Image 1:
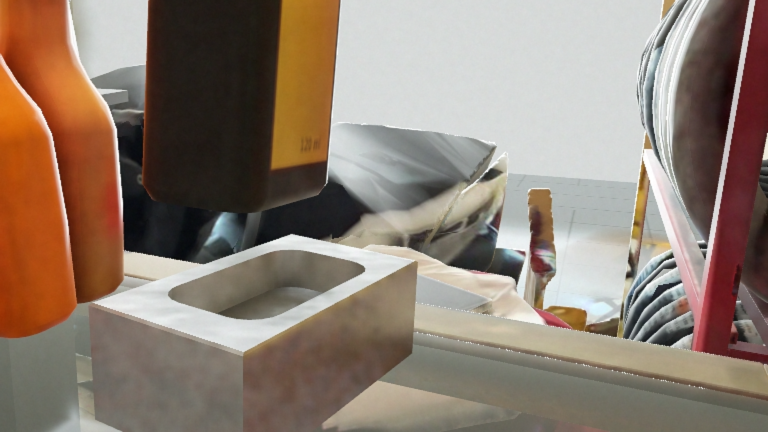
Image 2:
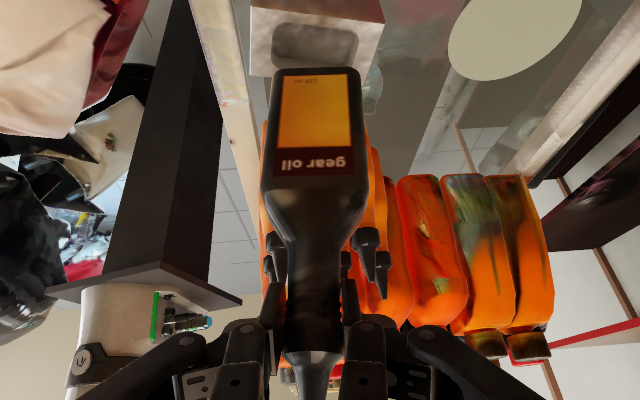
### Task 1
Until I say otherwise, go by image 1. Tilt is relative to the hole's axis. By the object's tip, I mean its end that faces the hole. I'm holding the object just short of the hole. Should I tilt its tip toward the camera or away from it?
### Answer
Away from the camera.

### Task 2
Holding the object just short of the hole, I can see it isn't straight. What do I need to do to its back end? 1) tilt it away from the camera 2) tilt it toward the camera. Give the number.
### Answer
2

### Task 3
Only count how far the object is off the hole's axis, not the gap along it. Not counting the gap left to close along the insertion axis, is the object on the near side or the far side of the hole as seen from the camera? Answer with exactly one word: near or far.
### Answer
far

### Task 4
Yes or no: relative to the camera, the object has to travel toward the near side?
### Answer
Yes

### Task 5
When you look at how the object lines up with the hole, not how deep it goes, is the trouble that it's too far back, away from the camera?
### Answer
Yes

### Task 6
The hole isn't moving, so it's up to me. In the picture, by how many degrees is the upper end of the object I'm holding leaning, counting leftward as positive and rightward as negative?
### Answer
-3°

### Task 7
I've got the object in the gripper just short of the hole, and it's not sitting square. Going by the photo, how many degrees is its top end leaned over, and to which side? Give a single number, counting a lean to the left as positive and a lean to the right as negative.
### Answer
-3°

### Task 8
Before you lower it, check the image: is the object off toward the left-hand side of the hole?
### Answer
Yes

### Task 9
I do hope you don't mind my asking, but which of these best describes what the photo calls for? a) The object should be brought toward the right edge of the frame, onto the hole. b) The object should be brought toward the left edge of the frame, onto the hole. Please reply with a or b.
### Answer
a

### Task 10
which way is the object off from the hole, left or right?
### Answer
left
